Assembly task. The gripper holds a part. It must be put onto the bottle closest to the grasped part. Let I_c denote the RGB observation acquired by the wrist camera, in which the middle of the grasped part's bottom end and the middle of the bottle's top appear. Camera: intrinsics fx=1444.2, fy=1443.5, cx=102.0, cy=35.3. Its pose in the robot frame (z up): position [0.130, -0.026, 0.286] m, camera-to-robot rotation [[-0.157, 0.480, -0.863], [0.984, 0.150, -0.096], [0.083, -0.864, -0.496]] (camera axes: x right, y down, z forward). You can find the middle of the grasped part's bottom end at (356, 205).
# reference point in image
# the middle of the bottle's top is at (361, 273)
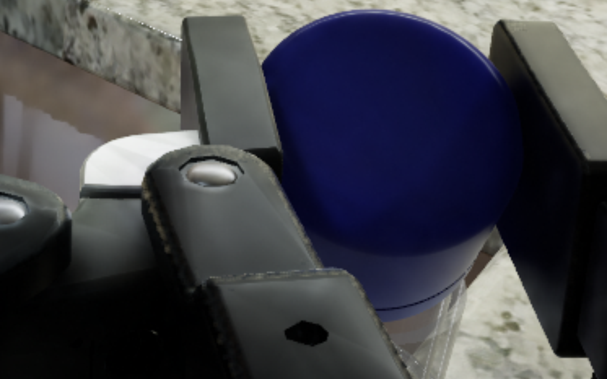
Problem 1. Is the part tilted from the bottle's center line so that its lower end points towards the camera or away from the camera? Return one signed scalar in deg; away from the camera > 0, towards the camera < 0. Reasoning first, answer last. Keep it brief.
If it were straight, the part would be seen about 55° from end-on
It's seen about 28° from end-on
Its rear end leans 55 - 28 = 27° towards the camera, so its lower end points away from the camera
=> 27
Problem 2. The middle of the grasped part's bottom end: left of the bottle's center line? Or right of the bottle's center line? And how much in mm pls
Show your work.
Lower end at (356, 205), bottle at (361, 273)
Gap along the axis ≈ 8.3 mm
Pushed straight on, it lands at (344, 260)
Its miss has a component of 19.4 px left
Scale that way ≈ 8.4 px/mm
Offset = 19.4 / 8.4 = 2.3 mm
=> 2.3 mm left
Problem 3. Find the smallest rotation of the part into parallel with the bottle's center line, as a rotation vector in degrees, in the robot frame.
[1, -27, 0]
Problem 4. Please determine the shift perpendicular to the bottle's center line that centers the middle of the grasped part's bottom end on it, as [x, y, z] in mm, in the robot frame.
[1.9, 2.1, 0.0]
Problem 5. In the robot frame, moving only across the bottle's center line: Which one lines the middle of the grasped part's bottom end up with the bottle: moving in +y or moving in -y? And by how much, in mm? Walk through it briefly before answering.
Move right ≈ 2.3 mm, along [0.12, 0.99, 0.00]
Move away from the camera ≈ -1.7 mm, along [-0.99, 0.12, 0.00]
y: 2.3 × 0.99 + -1.7 × 0.12 = 2.1 mm
=> 2.1 mm +y
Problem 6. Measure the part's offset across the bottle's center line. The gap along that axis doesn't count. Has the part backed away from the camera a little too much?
Yes
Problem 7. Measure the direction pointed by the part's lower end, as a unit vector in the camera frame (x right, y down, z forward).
[-0.01, 0.55, 0.84]
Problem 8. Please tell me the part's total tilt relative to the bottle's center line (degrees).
27
